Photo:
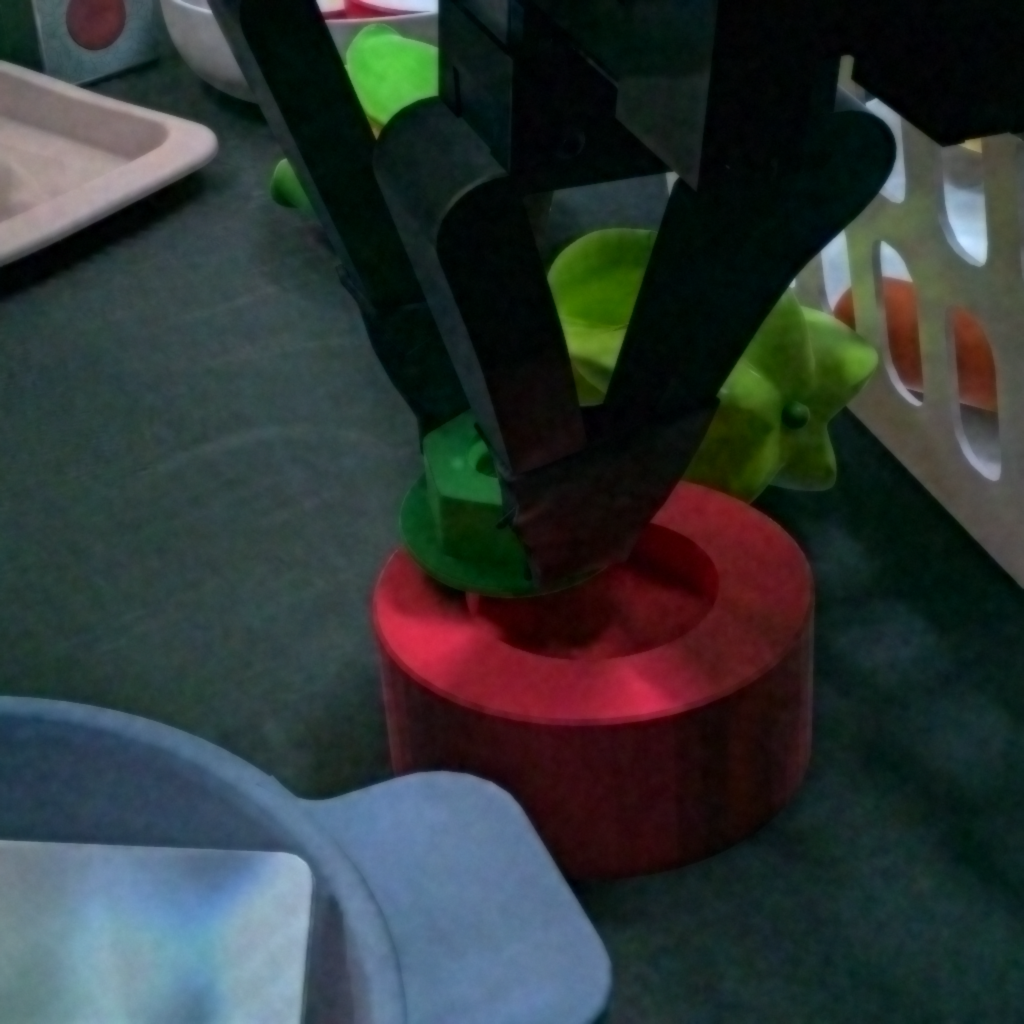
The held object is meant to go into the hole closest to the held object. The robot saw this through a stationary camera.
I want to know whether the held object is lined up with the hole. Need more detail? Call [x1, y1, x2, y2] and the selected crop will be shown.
[250, 270, 840, 860]
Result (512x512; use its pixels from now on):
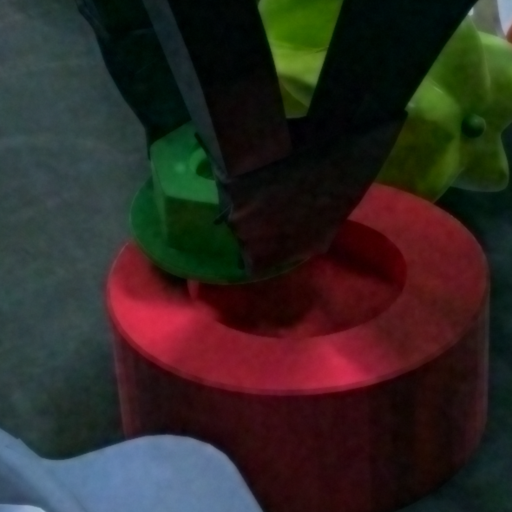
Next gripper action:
Tilt the held object's rear end 8.0 deg away from the camera, pivoting on its leading end. Move the held object 9.9 mm right and 10.8 mm toward the camera. Then slide it straight in.
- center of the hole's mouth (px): [296, 272]
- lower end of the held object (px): [232, 217]
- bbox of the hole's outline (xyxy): [187, 213, 407, 338]
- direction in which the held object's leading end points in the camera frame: [0.07, 0.76, 0.64]
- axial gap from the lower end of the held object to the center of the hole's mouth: 4.6 mm
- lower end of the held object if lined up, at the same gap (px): [295, 249]
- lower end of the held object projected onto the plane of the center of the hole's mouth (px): [234, 240]
